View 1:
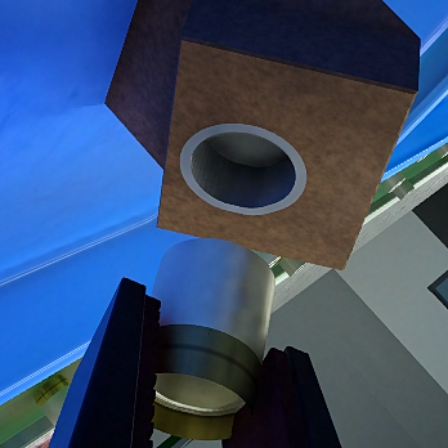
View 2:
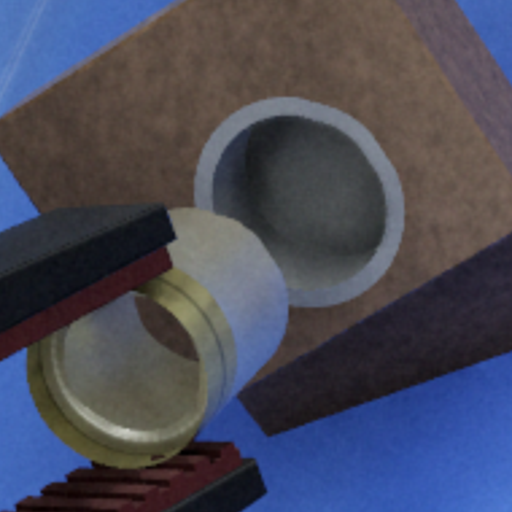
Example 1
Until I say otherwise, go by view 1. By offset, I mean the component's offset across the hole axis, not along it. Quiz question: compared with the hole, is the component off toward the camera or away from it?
Toward it
